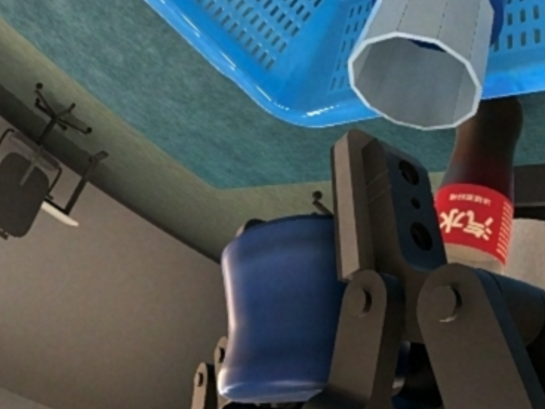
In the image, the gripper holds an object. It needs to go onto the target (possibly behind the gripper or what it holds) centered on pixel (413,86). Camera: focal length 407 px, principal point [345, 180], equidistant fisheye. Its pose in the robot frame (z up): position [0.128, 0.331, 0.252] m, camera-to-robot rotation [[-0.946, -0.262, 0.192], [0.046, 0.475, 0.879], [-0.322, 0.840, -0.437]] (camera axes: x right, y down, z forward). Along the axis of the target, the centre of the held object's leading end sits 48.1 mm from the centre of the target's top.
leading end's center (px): [305, 251]
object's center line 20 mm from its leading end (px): [313, 322]
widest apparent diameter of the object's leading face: 152 px
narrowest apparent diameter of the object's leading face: 62 px
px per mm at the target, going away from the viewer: 2.4
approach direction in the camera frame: [0.32, -0.84, 0.44]
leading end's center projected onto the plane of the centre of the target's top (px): [360, 113]
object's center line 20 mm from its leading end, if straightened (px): [278, 319]
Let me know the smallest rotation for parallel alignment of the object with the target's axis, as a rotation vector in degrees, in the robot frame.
[-4, 26, 0]
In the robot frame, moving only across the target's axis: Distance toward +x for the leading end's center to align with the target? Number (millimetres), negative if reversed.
-15.7
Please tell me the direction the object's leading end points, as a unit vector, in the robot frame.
[0.44, 0.07, -0.89]
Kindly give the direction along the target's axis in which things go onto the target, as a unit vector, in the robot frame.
[0.00, 0.00, -1.00]
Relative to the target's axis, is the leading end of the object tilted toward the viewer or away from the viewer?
away
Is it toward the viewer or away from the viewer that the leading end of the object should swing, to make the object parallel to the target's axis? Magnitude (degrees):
10° toward
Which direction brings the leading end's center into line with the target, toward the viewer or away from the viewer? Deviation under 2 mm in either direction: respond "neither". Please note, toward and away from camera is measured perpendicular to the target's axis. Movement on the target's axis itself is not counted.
toward
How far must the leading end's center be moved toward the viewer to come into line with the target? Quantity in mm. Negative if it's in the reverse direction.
+21.0
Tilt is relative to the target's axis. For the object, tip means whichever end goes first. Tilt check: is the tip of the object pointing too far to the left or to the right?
left
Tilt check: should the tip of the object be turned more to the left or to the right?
right
